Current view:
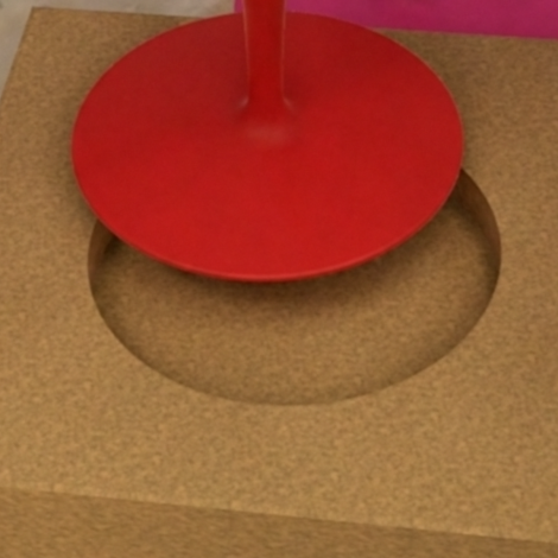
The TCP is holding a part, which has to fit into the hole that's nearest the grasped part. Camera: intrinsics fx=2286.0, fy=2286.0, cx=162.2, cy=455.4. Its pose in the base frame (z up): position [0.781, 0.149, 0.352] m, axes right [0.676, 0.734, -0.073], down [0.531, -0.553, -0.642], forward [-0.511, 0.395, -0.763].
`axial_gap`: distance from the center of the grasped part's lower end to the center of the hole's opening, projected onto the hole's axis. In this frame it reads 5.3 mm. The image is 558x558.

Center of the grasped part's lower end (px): [266, 142]
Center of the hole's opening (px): [292, 250]
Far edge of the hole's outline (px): [285, 111]
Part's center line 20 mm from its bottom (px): [265, 67]
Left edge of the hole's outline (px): [87, 260]
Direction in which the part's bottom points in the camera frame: [0.05, 0.64, 0.77]
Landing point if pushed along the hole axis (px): [267, 161]

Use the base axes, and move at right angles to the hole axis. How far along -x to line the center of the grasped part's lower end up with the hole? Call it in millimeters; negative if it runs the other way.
-22.0

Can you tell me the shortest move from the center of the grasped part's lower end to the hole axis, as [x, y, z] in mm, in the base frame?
[22.0, -14.4, 0.0]

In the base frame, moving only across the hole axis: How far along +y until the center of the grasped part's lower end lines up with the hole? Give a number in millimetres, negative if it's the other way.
-14.4

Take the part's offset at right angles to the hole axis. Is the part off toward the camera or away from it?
away

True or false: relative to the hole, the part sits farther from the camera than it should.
True

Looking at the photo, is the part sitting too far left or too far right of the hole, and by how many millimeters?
Too far left, 4.3 mm

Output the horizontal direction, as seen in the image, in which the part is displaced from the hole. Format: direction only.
left

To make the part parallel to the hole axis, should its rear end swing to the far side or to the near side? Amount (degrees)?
1° to the far side

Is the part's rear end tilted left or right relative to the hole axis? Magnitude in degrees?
1° right

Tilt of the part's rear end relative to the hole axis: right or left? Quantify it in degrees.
1° right
